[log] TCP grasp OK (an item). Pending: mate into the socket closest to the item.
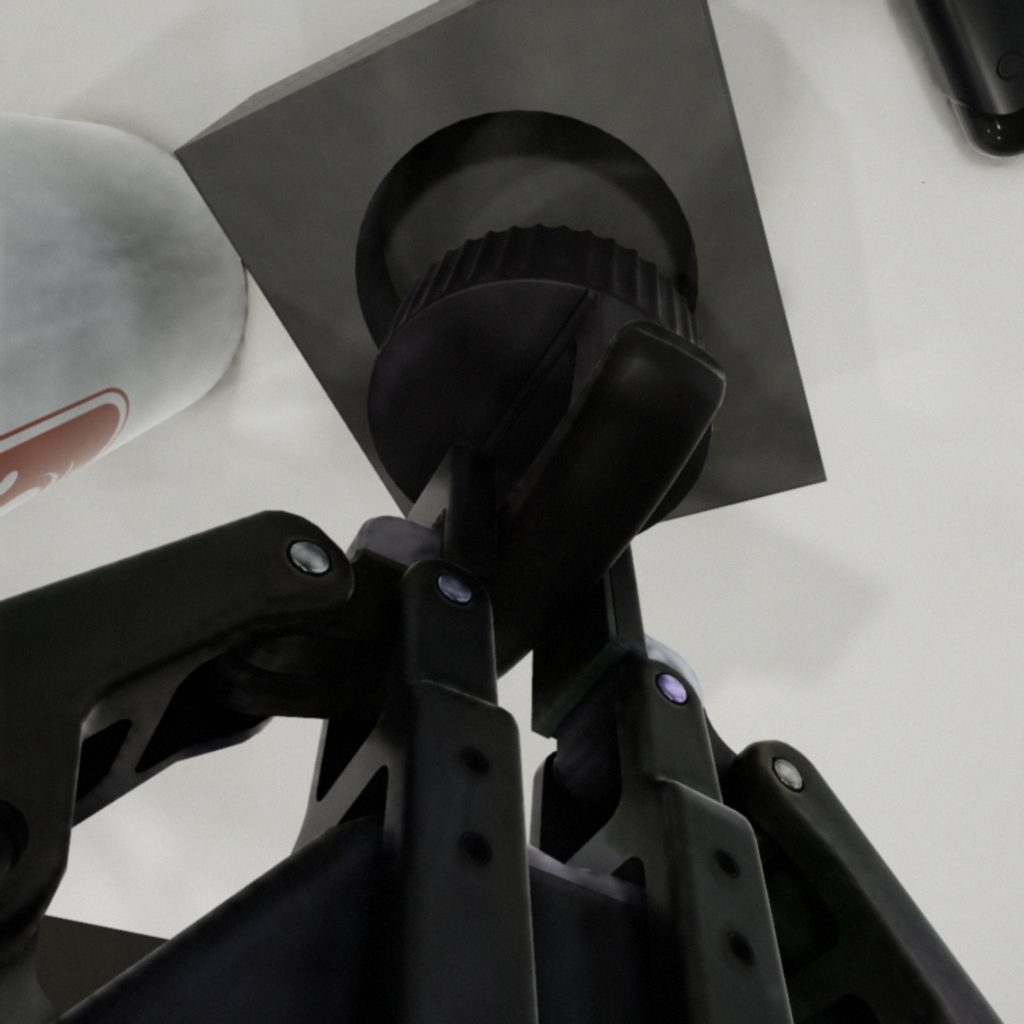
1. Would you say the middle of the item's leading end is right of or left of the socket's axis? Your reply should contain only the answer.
Right
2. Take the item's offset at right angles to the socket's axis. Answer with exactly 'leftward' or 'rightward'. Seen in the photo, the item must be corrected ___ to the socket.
leftward
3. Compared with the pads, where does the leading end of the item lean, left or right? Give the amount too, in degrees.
Left, 1°
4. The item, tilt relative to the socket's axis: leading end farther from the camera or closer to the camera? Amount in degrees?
Closer, 4°
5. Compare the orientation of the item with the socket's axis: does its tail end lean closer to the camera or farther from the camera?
Farther
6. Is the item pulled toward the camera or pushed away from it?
pushed
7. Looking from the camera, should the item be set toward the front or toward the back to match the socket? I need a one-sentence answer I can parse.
It should be set toward the front.
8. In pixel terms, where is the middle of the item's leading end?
x=545, y=372
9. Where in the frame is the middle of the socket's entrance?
x=523, y=294
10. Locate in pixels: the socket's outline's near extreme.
x=554, y=113
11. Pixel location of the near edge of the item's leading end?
x=575, y=225
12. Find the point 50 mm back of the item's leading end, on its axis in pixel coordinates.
x=520, y=534
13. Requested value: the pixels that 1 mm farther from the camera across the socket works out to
4.4
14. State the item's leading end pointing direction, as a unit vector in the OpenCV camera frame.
[0.12, -0.68, 0.72]
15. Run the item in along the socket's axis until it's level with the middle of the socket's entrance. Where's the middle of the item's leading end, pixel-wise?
x=547, y=359
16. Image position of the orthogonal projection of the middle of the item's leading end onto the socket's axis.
x=520, y=306
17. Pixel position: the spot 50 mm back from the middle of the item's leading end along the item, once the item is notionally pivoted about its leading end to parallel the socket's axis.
x=523, y=519
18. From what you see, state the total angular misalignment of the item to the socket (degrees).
4°
